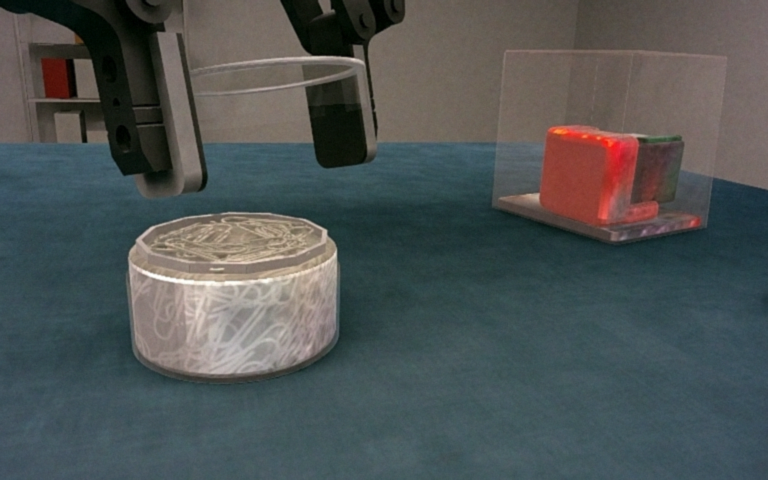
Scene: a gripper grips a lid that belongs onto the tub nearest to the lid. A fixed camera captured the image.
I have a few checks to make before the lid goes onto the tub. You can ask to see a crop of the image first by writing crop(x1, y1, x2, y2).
crop(80, 0, 510, 430)
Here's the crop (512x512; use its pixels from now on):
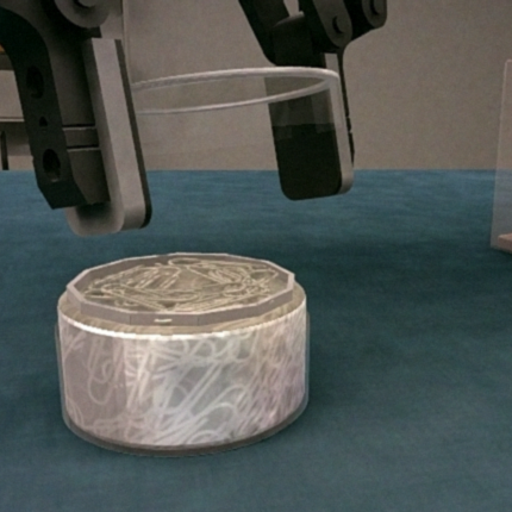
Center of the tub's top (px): (185, 279)
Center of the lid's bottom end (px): (221, 141)
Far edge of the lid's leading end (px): (220, 147)
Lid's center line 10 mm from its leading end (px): (214, 99)
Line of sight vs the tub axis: 74°
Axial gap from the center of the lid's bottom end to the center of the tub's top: 33 mm
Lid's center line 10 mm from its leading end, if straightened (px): (220, 99)
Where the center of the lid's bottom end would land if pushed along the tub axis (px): (223, 272)

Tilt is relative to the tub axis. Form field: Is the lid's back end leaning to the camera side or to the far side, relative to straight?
The back end leans 9° to the far side.

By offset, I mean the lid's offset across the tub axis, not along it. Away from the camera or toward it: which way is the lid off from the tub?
away

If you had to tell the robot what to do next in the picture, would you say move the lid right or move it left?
I'd say move it left.
